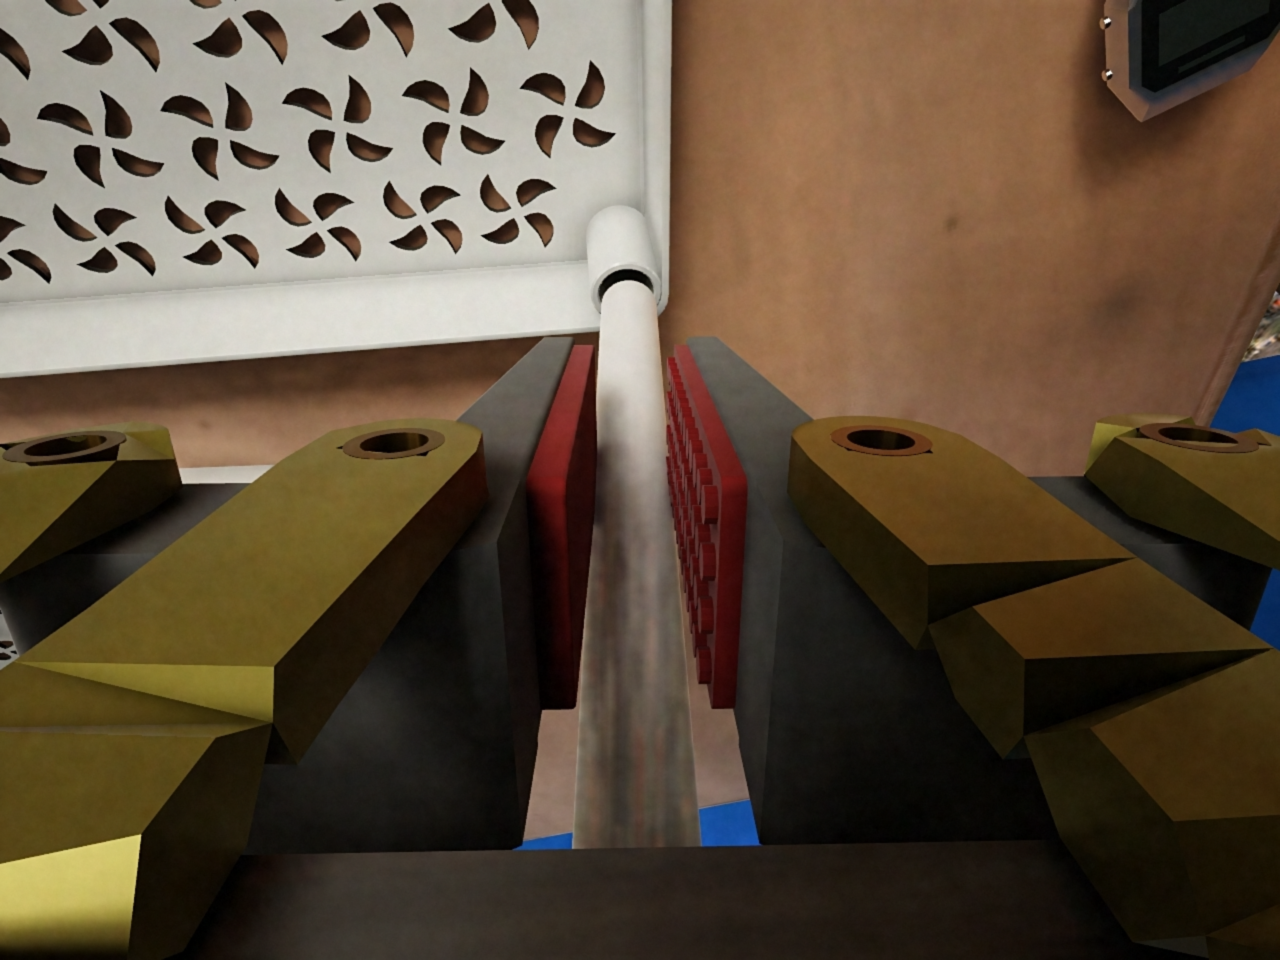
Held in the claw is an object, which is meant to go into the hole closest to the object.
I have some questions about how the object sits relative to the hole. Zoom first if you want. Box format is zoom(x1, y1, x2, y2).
zoom(500, 190, 720, 410)
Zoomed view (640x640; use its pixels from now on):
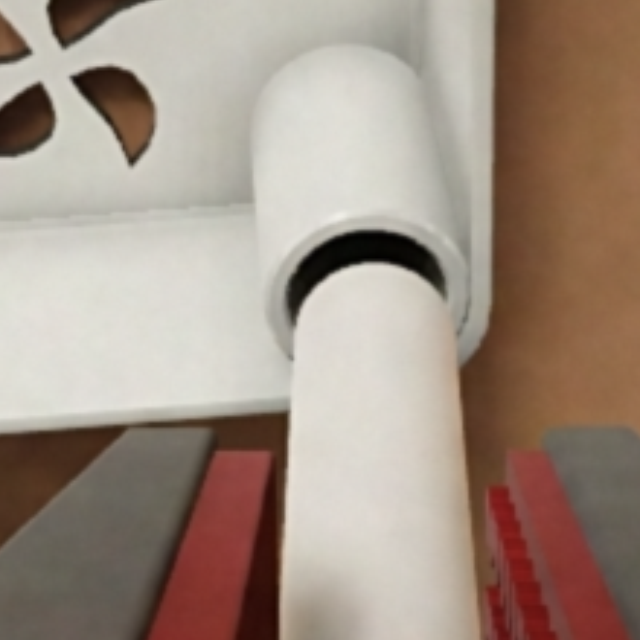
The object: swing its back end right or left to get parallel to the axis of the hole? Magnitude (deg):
3.2° right
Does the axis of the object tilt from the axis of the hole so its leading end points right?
Yes
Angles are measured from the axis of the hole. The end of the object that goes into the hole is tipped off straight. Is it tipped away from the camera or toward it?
away
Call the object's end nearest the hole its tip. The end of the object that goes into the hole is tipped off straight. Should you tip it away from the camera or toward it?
toward
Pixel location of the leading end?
(374, 337)
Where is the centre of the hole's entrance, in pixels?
(368, 302)
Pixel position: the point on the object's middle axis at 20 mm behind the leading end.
(376, 464)
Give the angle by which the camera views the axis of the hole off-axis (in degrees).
35.2
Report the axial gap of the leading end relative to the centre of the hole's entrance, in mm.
4
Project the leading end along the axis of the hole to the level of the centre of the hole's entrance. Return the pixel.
(370, 307)
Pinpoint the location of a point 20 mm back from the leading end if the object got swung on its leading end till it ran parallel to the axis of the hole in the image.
(399, 508)
